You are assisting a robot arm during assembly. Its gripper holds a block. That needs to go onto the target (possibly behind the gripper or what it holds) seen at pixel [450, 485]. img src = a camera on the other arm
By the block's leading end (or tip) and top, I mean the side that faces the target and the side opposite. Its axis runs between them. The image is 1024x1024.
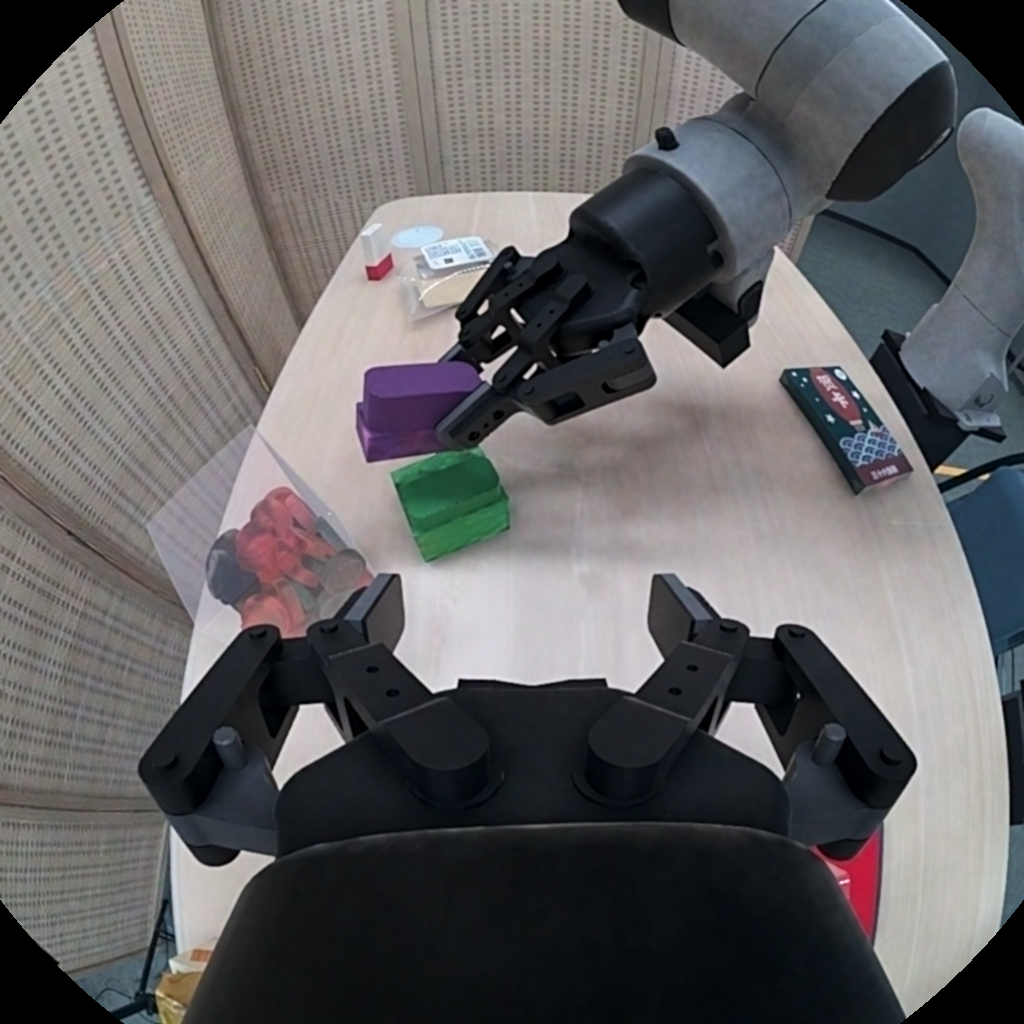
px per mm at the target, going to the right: 1.7
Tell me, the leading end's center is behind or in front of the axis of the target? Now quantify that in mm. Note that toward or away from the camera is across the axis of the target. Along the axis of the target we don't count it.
15 mm behind
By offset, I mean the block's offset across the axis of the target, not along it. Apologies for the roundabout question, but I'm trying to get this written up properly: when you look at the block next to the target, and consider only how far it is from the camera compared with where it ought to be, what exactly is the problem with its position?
It's too far from the camera
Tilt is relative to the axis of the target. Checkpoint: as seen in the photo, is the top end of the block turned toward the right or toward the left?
right
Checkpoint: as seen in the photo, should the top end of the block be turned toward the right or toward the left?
left
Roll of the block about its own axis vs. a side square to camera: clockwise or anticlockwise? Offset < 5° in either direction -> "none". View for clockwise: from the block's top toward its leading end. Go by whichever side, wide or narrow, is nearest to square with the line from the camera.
anticlockwise
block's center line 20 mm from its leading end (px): (420, 408)
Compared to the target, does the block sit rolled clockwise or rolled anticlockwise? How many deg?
0°
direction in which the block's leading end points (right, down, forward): [-0.25, 0.65, 0.72]
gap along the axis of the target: 32 mm
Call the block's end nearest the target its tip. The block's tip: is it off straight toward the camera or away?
Toward, by 7°.
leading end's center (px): (416, 437)
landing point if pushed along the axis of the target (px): (425, 470)
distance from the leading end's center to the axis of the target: 19 mm
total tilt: 19°
